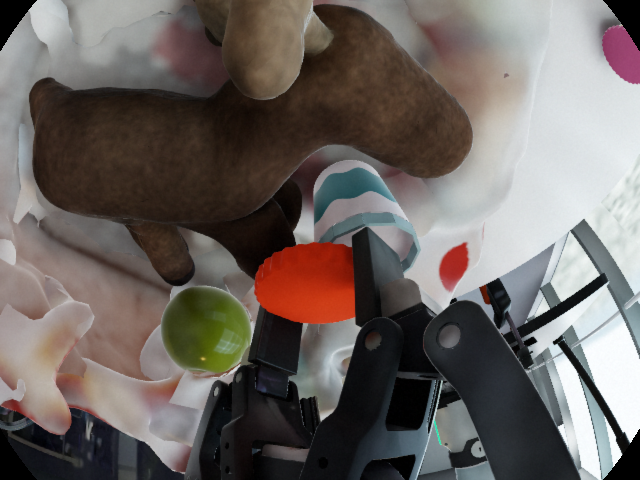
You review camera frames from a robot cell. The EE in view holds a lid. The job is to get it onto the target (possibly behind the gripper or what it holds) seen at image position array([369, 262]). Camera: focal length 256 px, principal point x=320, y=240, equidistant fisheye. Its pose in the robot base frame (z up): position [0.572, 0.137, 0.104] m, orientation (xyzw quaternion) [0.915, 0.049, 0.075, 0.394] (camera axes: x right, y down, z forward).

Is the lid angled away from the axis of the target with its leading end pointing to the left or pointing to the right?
right
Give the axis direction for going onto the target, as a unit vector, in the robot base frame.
[0.00, 0.00, -1.00]
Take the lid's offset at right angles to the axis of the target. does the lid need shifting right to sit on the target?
yes
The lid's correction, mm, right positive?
22.0 mm
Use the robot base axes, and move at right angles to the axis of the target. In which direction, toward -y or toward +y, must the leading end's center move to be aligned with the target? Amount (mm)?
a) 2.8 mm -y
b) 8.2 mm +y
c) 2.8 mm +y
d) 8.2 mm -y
b
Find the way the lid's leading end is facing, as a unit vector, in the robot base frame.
[0.07, 0.03, -1.00]
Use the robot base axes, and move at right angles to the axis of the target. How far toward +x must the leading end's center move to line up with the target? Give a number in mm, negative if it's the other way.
20.4
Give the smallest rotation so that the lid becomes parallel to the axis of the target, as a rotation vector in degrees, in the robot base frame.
[-2, 4, 0]
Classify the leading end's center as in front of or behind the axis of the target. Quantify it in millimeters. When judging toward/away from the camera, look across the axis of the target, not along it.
behind, 1.0 mm
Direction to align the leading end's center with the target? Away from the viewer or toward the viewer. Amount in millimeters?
toward, 1.0 mm
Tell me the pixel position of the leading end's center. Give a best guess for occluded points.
x=319, y=282
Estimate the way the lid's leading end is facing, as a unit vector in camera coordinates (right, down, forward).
[-0.03, -0.74, 0.67]
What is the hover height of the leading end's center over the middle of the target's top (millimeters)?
4.4 mm
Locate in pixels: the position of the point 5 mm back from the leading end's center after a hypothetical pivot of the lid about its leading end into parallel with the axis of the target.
x=320, y=292
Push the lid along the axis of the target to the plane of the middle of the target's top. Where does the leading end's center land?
x=318, y=273
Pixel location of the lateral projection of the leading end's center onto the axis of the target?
x=371, y=270
